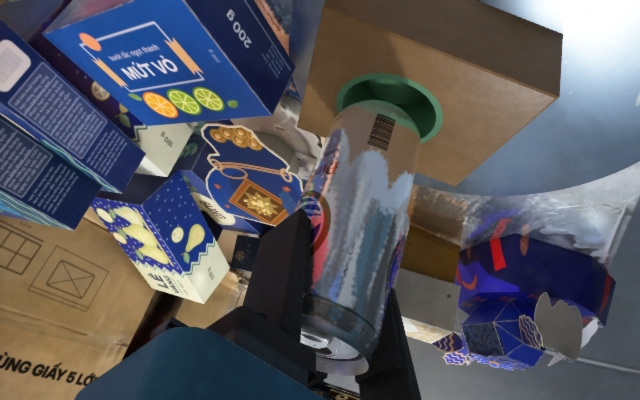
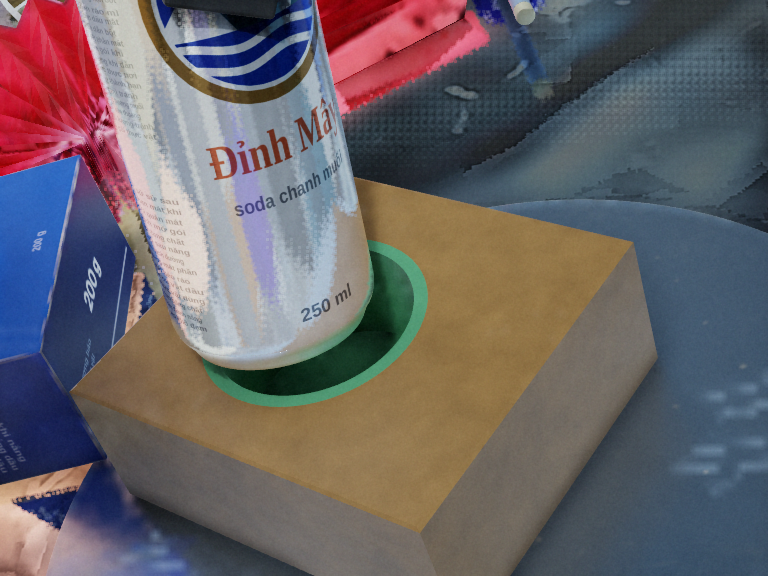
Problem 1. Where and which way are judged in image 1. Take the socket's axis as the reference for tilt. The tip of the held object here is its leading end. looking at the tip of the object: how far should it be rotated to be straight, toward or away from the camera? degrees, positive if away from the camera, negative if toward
-12°

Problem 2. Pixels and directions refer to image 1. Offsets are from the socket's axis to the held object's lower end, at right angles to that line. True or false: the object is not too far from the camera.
False

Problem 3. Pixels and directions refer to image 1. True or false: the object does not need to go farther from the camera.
True

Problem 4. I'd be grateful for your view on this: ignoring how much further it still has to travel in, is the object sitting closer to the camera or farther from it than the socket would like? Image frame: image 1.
farther

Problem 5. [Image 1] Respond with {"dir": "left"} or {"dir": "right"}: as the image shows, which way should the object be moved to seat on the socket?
{"dir": "right"}

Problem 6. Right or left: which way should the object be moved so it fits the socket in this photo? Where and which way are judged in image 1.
right
